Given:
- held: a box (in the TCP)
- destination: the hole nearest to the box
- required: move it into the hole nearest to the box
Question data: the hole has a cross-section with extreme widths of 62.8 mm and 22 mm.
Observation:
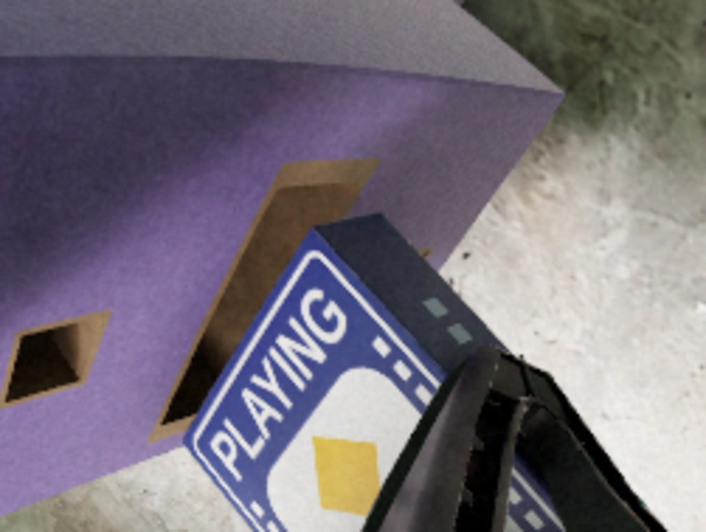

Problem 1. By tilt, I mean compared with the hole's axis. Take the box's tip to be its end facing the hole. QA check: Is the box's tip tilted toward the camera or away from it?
The tip is tilted 5° toward the camera.
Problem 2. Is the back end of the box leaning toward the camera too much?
No
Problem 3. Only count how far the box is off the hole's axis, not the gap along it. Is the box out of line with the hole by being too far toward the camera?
Yes
